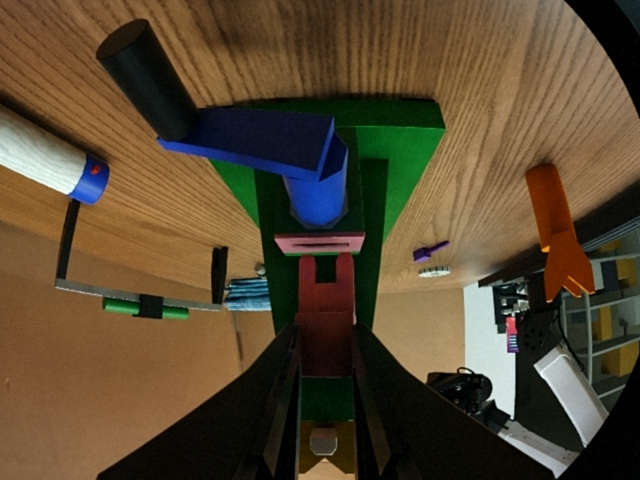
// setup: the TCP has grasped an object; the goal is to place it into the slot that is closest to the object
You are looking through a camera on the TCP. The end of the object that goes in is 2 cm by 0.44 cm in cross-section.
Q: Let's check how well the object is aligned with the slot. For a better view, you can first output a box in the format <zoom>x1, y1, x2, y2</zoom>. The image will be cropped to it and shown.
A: <zoom>210, 230, 410, 430</zoom>
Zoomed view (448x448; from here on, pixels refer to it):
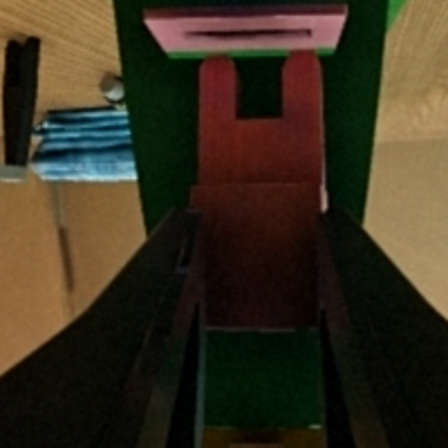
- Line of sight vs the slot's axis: 75°
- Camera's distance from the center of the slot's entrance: 11.3 cm
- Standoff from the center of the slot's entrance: 3.2 mm
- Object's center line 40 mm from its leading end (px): (262, 295)
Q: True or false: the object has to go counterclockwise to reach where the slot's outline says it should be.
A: False.
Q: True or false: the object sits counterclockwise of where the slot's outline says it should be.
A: True.
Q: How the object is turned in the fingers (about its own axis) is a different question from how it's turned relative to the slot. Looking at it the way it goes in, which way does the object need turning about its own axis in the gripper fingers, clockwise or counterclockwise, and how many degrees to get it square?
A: 9° clockwise
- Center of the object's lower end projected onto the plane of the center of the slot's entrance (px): (260, 35)
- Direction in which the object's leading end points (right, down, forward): [0.00, -0.93, 0.36]
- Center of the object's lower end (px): (260, 53)
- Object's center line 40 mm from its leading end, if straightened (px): (264, 293)
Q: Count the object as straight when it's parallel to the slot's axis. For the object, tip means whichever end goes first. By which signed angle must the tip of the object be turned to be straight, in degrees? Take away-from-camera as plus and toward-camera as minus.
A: -5°
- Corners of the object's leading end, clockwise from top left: (202, 53), (316, 46), (318, 53), (207, 60)
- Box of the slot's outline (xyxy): [184, 29, 309, 40]
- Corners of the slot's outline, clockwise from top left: (184, 32), (309, 29), (308, 38), (188, 40)
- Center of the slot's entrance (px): (247, 35)
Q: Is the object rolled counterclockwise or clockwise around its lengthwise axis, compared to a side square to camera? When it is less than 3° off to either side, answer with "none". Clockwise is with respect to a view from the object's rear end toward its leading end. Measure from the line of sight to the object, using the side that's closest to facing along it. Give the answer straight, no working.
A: Counterclockwise
